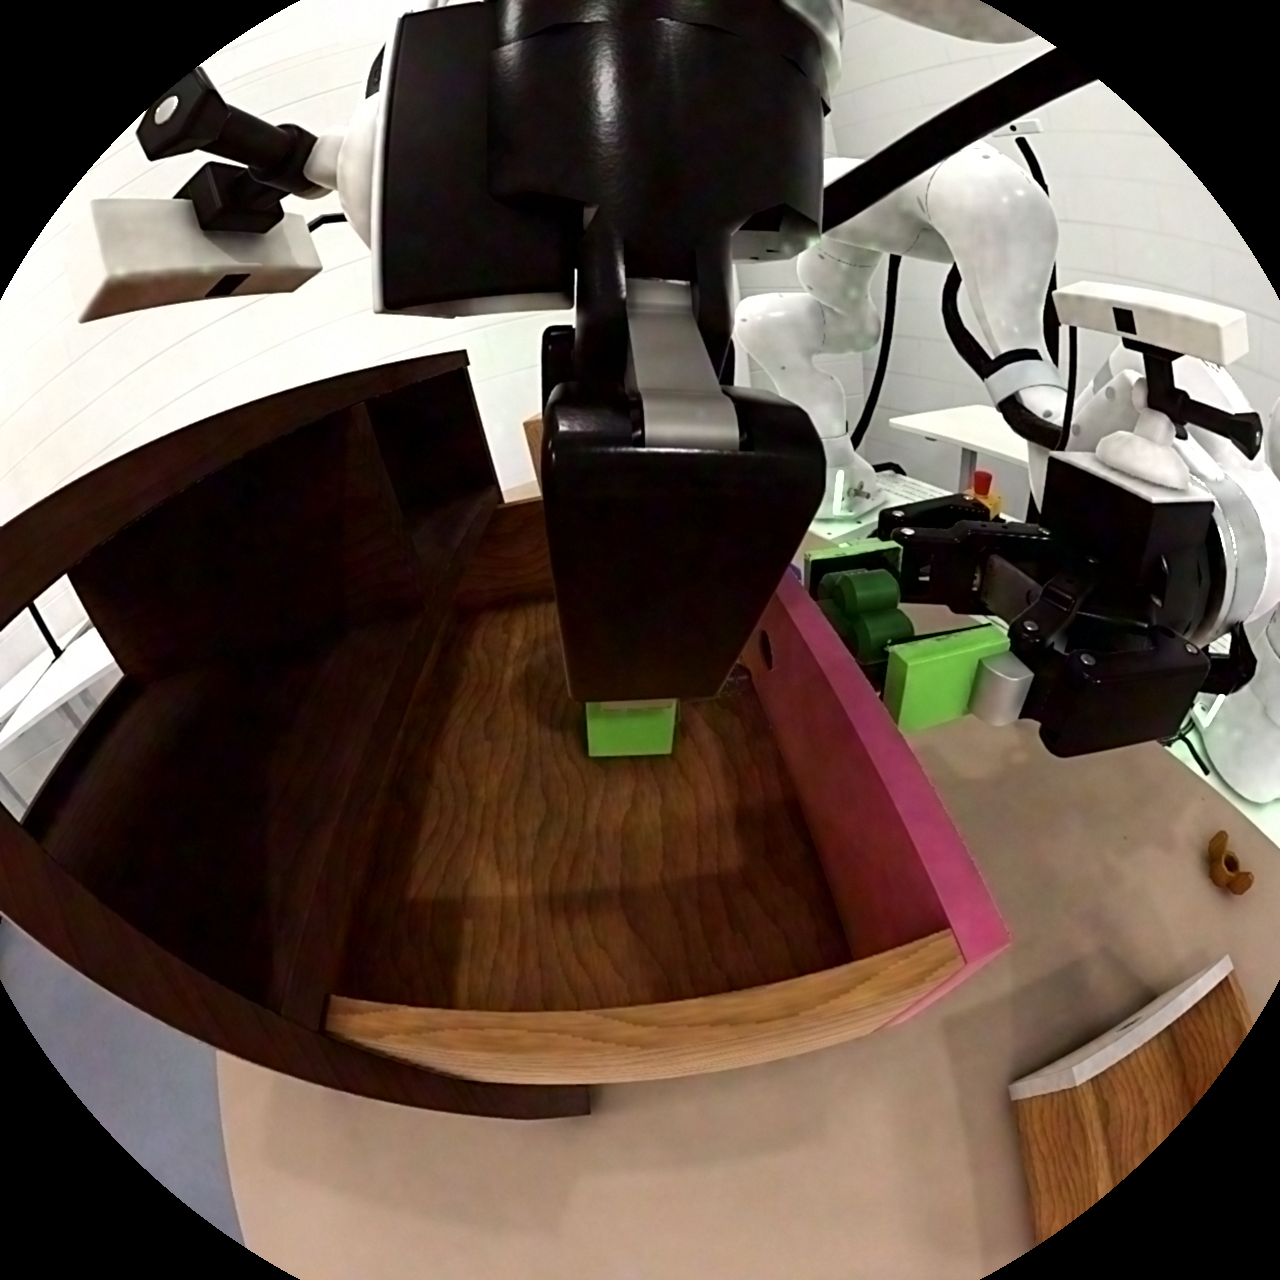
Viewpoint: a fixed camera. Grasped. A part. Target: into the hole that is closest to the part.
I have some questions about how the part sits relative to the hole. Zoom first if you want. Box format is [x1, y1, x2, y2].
[690, 590, 830, 730]
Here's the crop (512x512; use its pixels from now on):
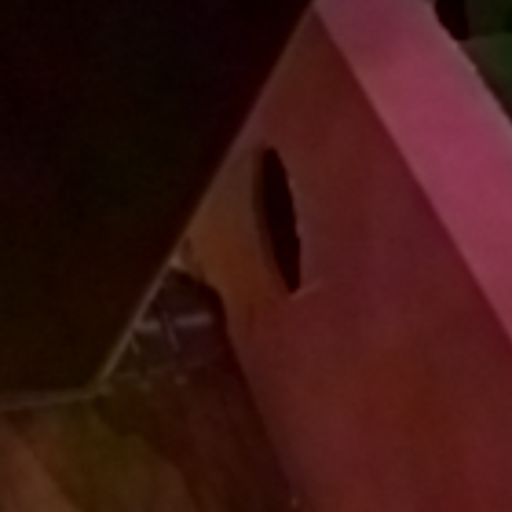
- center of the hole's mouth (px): (275, 220)
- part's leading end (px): (219, 318)
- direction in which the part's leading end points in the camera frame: [0.99, -0.12, 0.05]
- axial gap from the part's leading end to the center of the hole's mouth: 4.3 mm
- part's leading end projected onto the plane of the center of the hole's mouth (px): (269, 309)
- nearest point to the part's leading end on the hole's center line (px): (222, 228)
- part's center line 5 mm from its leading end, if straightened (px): (161, 328)
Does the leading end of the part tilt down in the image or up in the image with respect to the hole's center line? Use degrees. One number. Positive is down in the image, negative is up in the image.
2
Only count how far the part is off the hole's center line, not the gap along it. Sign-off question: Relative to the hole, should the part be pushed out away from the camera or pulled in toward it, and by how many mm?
In toward the camera, 7.0 mm
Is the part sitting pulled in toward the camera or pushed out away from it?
Pushed out away from the camera, 7.0 mm.
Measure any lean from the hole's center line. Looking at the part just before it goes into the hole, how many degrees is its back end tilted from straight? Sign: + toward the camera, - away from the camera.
+3°
